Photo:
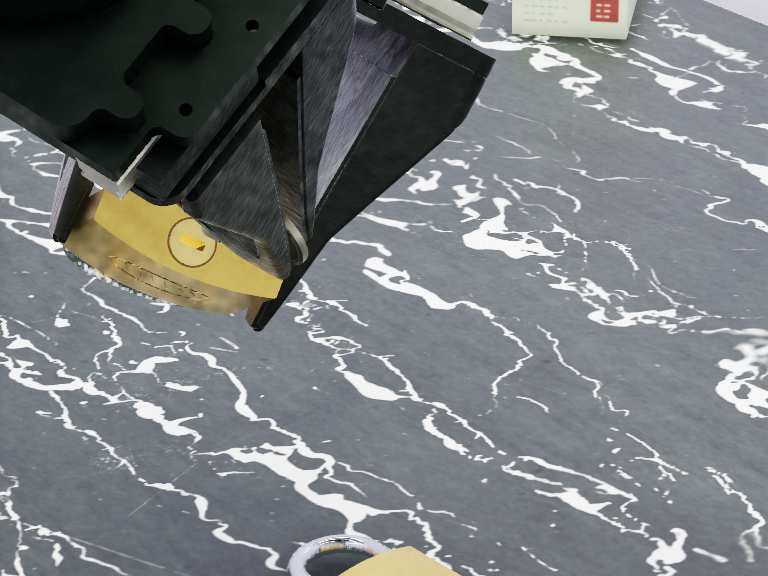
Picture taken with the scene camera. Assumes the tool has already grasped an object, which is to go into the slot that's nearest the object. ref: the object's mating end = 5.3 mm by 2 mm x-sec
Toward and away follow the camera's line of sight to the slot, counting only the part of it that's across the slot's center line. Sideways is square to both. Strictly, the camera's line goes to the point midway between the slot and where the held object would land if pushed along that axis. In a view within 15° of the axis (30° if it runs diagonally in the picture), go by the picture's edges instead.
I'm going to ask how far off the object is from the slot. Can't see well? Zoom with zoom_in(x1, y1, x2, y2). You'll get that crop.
zoom_in(90, 170, 250, 330)
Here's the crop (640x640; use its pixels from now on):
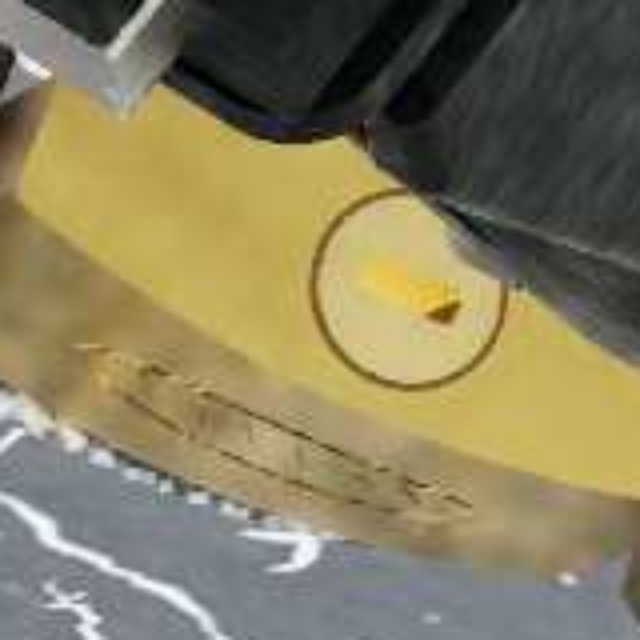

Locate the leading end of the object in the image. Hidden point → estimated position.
[461, 239]

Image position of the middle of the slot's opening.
[410, 289]

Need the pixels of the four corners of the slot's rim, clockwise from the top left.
[368, 249], [465, 291], [451, 328], [354, 287]

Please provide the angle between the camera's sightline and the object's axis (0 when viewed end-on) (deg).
24.4

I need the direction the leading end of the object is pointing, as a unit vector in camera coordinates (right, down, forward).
[-0.48, 0.00, 0.88]

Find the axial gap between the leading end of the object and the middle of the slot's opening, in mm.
31.6

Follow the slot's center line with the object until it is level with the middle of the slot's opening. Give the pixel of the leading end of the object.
[307, 308]

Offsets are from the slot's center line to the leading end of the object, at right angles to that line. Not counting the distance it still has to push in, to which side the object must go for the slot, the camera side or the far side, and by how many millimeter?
To the far side, 6.2 mm.

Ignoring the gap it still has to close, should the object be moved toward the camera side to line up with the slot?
No

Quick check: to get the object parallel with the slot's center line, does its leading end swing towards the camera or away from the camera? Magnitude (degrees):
Can't tell exactly from this view: somewhere between 5.0 deg towards and 29.0 deg away. A closer look or another angle would help.

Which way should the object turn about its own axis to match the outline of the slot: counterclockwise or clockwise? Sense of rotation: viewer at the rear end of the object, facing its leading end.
Counterclockwise

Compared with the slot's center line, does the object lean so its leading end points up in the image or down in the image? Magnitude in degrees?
Hard to tell from this view: somewhere between 32.0 deg up and 2.0 deg down. A closer look or another angle would help.
